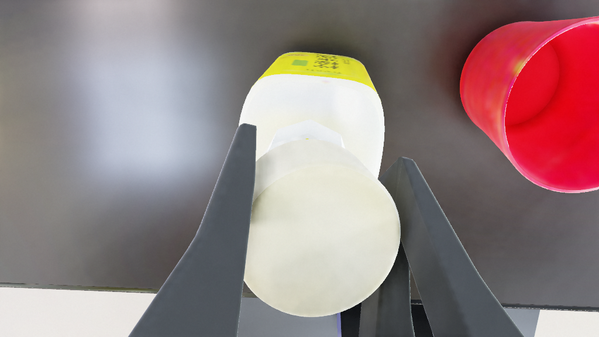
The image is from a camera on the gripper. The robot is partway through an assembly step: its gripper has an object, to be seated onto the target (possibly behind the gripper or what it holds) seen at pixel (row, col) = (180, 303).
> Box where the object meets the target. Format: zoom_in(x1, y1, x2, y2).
zoom_in(200, 10, 450, 260)
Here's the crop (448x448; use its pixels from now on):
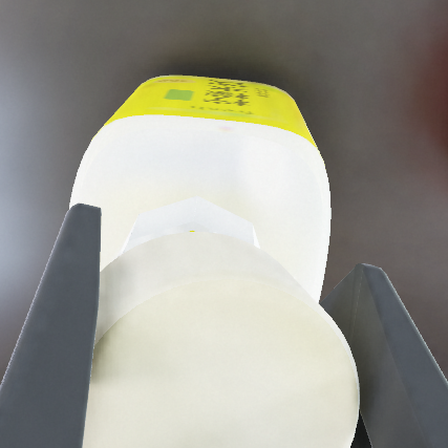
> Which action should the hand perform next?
Tilt the object's tail end 10° left and 5° to the far side, pivoting on its leading end. Shift the object 3 mm to the far side. Then guide it straight on.
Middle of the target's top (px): [186, 304]
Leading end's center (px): [190, 356]
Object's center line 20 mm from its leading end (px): [216, 419]
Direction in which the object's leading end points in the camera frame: [-0.13, -0.27, 0.95]
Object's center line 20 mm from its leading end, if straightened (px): [183, 429]
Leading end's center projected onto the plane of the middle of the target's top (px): [197, 286]
